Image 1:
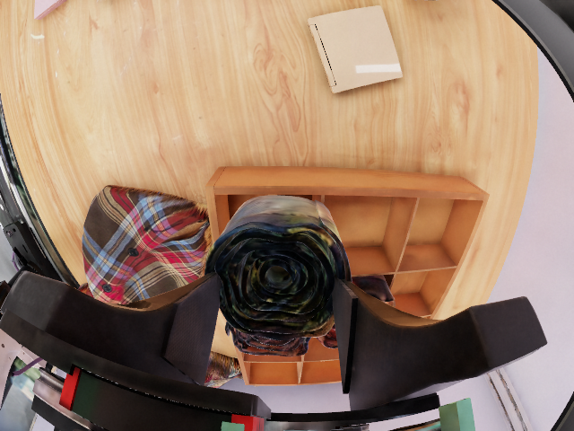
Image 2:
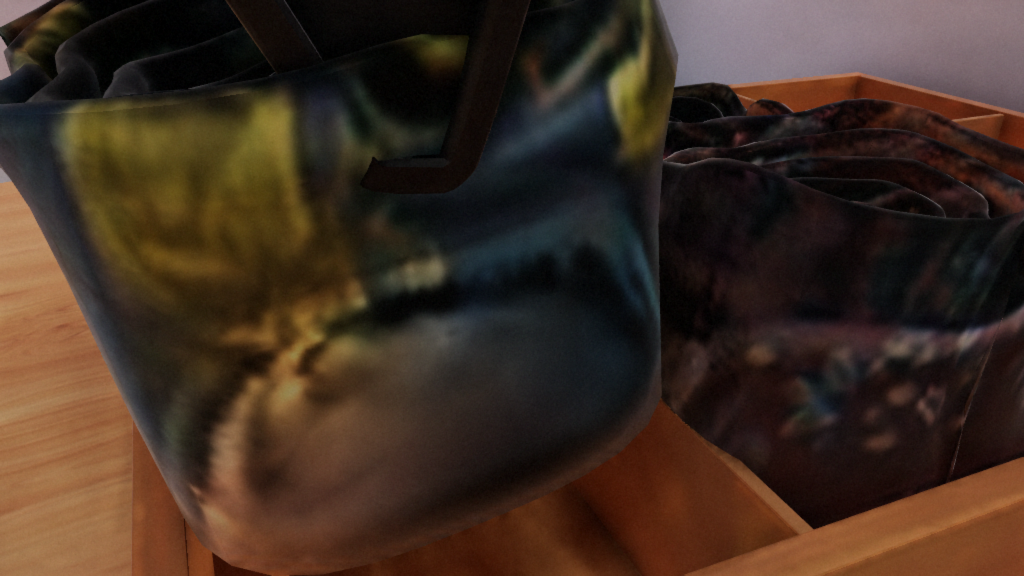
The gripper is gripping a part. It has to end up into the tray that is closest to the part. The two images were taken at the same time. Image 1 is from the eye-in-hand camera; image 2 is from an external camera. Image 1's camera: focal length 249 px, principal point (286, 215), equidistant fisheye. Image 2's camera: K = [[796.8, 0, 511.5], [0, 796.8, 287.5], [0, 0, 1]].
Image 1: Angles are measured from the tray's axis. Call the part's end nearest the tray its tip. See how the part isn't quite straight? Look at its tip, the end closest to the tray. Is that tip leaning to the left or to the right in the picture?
Right
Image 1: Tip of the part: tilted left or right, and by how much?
Right by 4°
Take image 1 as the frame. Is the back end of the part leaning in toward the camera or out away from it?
toward
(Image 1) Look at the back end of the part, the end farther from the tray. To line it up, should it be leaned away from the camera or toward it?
Away
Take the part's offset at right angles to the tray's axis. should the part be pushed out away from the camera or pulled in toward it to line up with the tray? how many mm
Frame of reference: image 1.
pushed out away from the camera, 2.9 mm
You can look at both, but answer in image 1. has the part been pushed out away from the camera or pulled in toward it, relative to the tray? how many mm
pulled in toward the camera, 2.9 mm
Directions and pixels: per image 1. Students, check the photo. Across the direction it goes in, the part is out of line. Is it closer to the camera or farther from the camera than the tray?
Closer
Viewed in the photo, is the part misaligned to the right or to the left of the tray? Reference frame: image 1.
Right
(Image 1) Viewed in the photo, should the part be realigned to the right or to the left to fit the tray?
Left
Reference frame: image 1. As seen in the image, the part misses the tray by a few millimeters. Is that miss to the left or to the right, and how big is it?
To the right, 11.9 mm
